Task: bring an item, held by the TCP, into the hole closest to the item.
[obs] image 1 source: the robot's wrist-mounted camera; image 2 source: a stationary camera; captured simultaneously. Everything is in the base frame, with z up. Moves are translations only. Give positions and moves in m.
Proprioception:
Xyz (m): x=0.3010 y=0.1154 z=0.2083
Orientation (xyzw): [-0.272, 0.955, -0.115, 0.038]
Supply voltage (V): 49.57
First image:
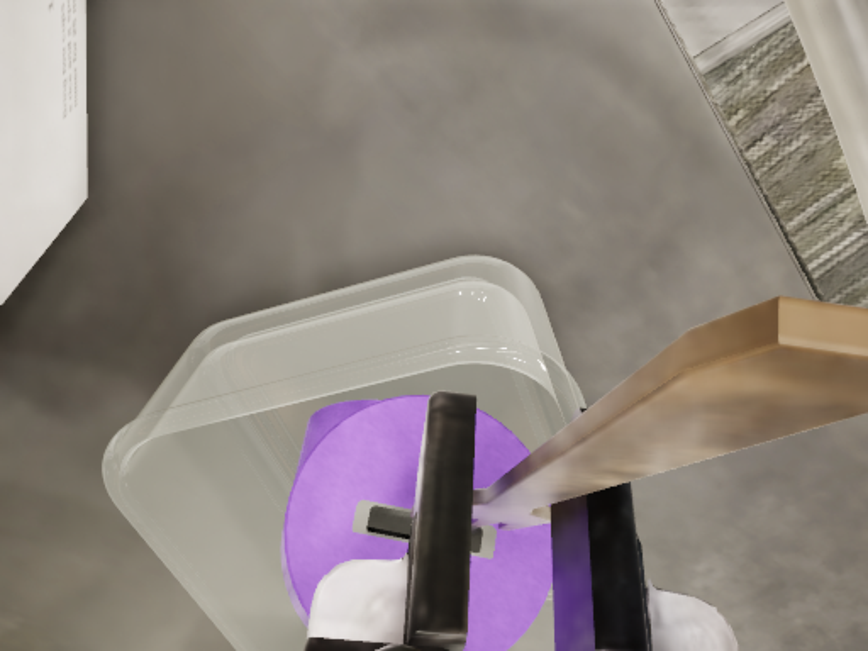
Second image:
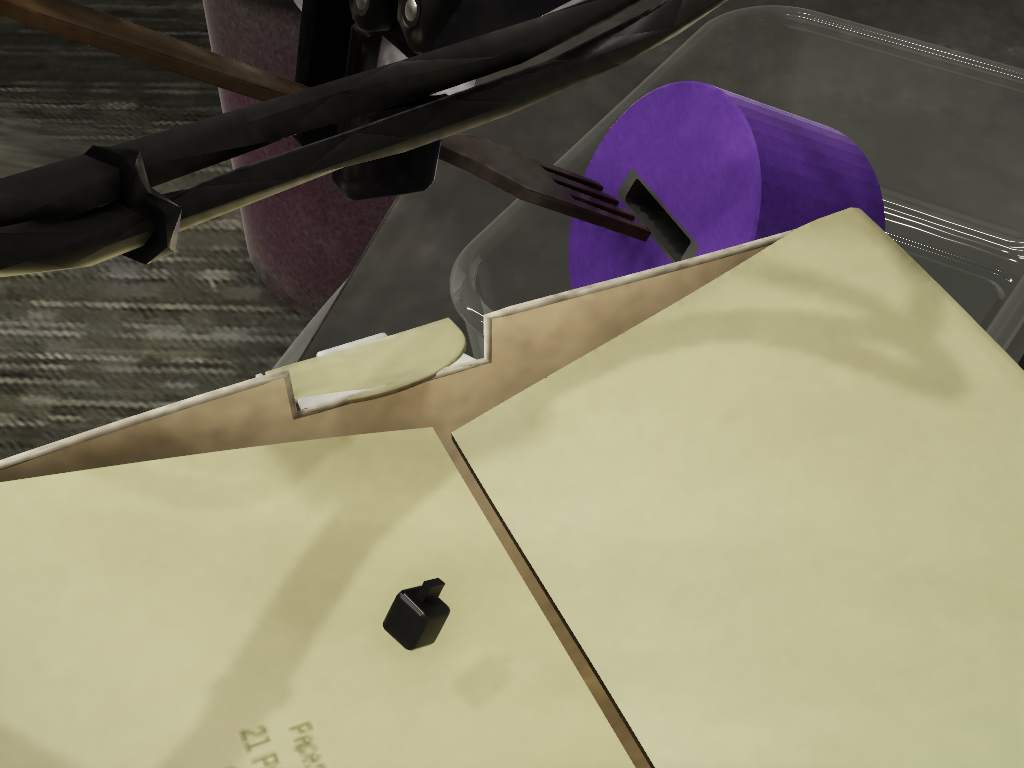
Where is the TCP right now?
x=0.3010 y=0.1154 z=0.2083
